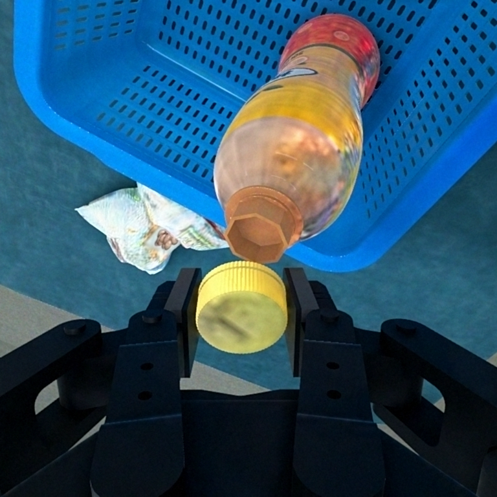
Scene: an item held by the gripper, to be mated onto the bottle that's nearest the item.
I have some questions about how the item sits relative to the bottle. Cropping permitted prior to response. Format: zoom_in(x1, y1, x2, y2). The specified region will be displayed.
zoom_in(160, 170, 340, 350)
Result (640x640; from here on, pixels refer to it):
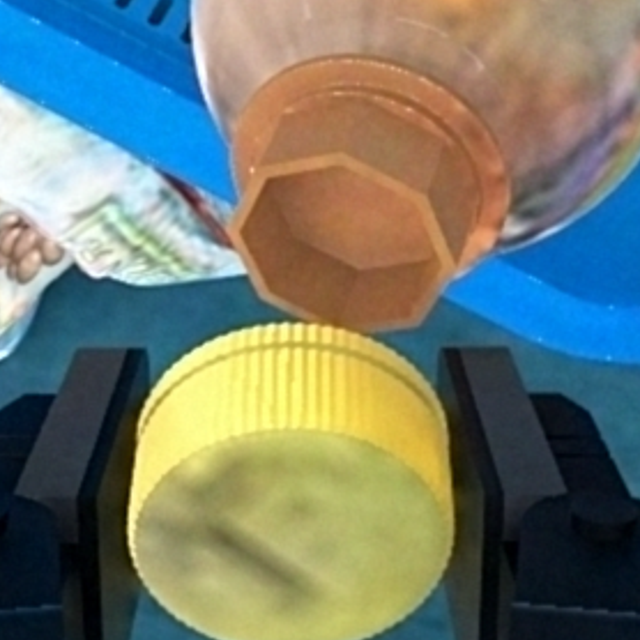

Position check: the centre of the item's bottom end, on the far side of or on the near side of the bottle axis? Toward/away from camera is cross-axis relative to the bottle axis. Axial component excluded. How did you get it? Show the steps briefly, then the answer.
Leading end at [293, 446], bottle at [338, 249]
Gap along the axis ≈ 22.3 mm
Pushed straight on, it lands at [348, 300]
Its miss has a component of 43.5 px to the far side
Scale that way ≈ 6.92 px/mm
Offset = 43.5 / 6.92 = 6.3 mm
Final answer: far side

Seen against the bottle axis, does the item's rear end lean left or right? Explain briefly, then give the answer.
Leading end at [293, 446]
10 mm back along its center line: [293, 518]
If it were straight, that would be at [264, 522]
The difference has a component of 25.5 px right
At about 10.79 px/mm, that's 25.5 / 10.79 = 2.4 mm
Its rear end leans asin(2.4 / 10) = 14° that way, so its leading end points left
Final answer: right

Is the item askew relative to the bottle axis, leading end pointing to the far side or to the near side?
far side
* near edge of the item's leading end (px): [334, 325]
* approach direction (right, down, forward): [0.26, -0.63, 0.73]
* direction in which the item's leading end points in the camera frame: [-0.01, -0.58, 0.82]
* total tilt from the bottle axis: 17°
